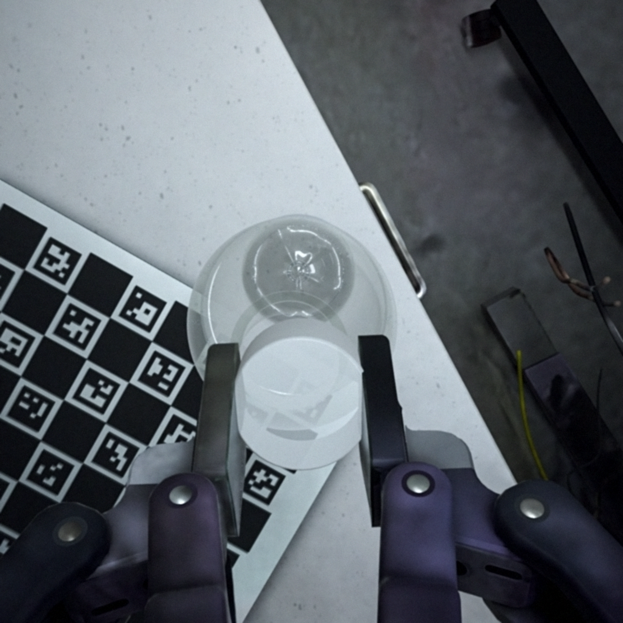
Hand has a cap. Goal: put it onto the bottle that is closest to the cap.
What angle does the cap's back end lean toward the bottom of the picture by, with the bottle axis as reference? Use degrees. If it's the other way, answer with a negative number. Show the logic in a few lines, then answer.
Leading end at (301, 380)
10 mm back along its center line: (301, 393)
If it were straight, that would be at (301, 390)
The difference has a component of 3.2 px toward the bottom of the picture
At about 4.47 px/mm, that's 3.2 / 4.47 = 0.7 mm
Its back end leans asin(0.7 / 10) = 4° that way, so its leading end points toward the top of the picture
Answer: 4
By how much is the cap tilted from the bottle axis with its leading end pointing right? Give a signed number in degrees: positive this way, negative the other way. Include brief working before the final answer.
Leading end at (301, 380)
10 mm back along its center line: (301, 393)
If it were straight, that would be at (301, 390)
The difference has a component of 0.0 px left
At about 4.58 px/mm, that's 0.0 / 4.58 = 0.0 mm
Its back end leans asin(0.0 / 10) = 0° that way
Answer: 0
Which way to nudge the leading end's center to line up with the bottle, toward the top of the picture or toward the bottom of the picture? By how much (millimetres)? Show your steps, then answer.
Leading end at (301, 380), bottle at (289, 351)
Gap along the axis ≈ 32.7 mm
Pushed straight on, it lands at (302, 353)
Its miss has a component of 2.3 px toward the bottom of the picture
Scale that way ≈ 3.58 px/mm
Offset = 2.3 / 3.58 = 0.6 mm
Answer: 0.6 mm up
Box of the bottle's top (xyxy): [229, 291, 349, 409]
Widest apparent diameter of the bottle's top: 121 px
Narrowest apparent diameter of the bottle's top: 118 px
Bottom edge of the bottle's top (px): (289, 410)
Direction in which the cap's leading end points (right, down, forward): [-0.01, -0.20, 0.98]
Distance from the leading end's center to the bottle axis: 3.6 mm
